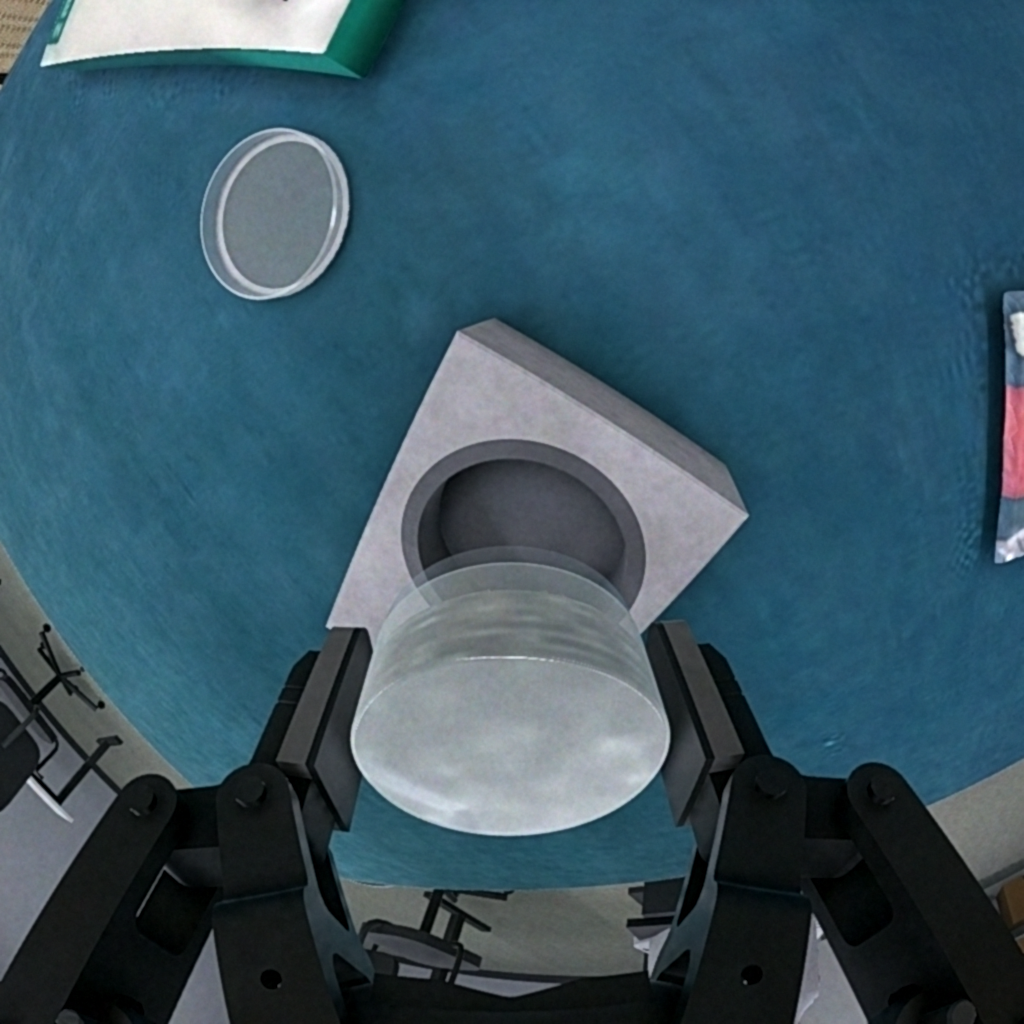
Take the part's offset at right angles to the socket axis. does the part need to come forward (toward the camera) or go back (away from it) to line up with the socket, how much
forward, 3.1 mm
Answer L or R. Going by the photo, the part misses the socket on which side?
R
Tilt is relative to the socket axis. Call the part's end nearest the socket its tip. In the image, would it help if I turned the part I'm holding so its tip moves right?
Yes
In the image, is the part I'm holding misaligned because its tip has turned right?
No
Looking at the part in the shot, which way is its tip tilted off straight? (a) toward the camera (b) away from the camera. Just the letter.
b
